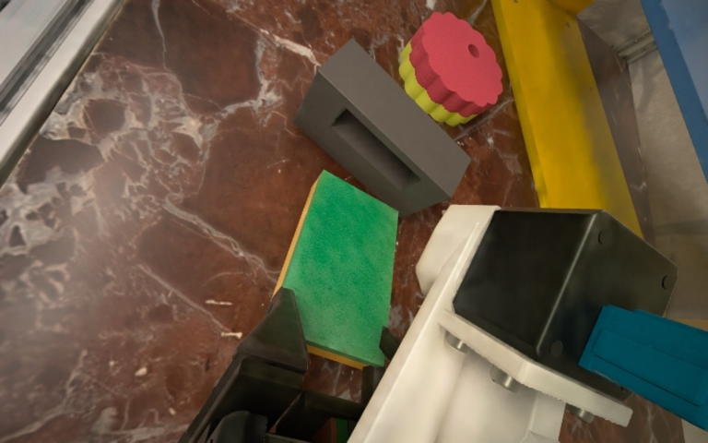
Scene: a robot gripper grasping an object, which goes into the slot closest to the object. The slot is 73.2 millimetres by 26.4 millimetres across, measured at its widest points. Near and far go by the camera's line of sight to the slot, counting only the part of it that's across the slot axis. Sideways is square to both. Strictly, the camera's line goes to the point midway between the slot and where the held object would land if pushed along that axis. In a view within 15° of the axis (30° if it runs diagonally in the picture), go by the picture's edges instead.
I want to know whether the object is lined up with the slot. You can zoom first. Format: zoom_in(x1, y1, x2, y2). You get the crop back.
zoom_in(20, 30, 420, 430)
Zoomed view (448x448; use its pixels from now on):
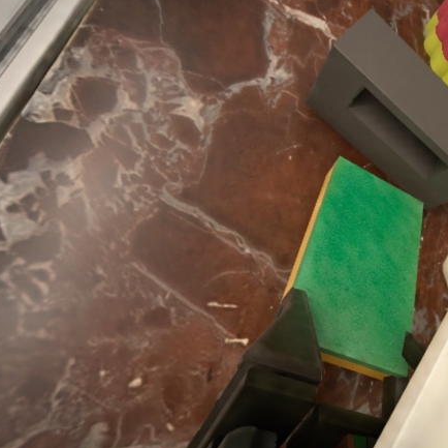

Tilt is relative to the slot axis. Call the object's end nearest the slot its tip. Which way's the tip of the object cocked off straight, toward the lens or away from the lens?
Away

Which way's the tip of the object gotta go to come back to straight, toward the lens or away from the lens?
Toward

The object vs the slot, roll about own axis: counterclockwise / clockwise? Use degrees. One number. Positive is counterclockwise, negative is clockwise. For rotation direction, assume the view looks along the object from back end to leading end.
1

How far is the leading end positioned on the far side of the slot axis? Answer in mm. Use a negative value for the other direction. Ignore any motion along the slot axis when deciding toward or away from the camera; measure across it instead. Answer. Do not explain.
33
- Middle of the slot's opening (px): [396, 136]
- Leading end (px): [375, 188]
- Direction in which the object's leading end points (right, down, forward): [0.16, -0.77, 0.62]
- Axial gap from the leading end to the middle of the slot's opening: 21 mm
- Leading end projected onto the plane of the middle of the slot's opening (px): [390, 167]
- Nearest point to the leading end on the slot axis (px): [380, 158]
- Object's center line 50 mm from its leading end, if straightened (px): [336, 244]
